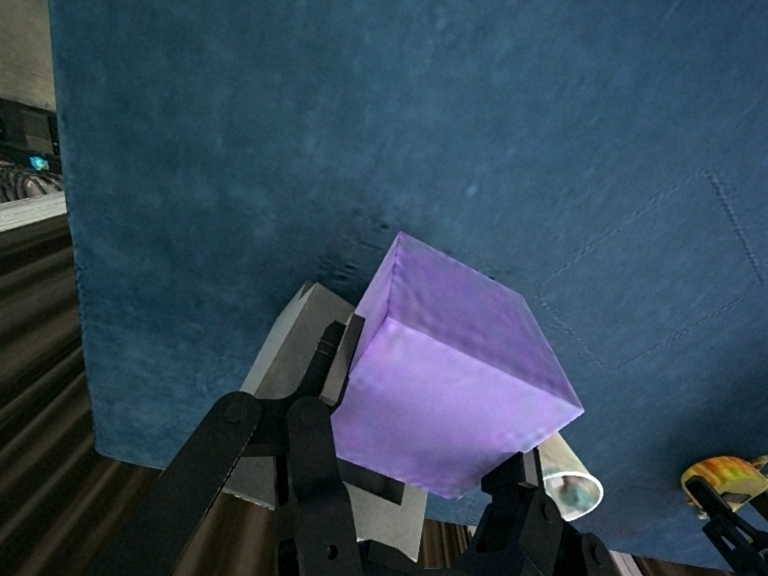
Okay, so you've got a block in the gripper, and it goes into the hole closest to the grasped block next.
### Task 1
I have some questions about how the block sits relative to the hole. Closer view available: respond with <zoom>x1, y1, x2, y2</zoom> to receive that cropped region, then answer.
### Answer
<zoom>100, 126, 550, 576</zoom>
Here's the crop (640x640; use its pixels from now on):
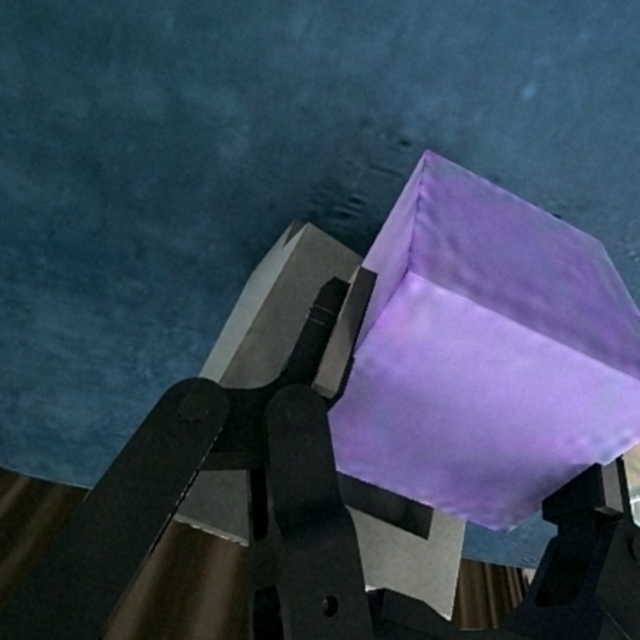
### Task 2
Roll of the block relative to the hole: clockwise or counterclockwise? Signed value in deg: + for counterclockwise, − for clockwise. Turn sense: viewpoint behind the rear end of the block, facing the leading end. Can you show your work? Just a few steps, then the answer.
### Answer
Across its leading end, its midline runs from (321, 359) to (496, 433)
Matched to the hole, that would run from (320, 361) to (496, 431)
So it's rolled about 1° clockwise
Answer: -1
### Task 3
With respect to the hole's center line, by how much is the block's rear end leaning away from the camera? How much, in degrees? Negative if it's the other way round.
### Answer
1
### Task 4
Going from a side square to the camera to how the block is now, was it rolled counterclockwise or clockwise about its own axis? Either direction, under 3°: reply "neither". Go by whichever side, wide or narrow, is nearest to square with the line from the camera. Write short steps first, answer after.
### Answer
Across its leading end, its midline runs from (321, 359) to (496, 433)
Square to the camera, that would run from (341, 331) to (490, 472)
So it's rolled about 27° counterclockwise
Answer: Counterclockwise
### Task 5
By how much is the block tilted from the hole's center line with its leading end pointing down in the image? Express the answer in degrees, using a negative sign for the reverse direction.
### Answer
24
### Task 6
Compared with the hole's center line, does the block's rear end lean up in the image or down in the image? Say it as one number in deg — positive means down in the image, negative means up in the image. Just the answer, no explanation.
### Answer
-24
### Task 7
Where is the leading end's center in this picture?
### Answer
(412, 397)
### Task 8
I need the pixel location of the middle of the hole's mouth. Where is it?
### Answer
(378, 406)
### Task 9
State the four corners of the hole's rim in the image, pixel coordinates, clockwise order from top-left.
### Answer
(335, 287), (462, 365), (427, 541), (255, 465)
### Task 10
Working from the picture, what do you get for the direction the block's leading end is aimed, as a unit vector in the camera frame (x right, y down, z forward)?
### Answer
[-0.45, 0.74, 0.50]
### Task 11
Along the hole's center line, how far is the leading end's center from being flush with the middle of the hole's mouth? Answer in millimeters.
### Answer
23.7 mm
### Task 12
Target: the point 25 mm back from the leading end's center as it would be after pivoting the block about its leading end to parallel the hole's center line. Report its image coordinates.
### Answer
(458, 387)
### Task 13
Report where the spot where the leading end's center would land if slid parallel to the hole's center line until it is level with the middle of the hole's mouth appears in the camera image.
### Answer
(377, 406)
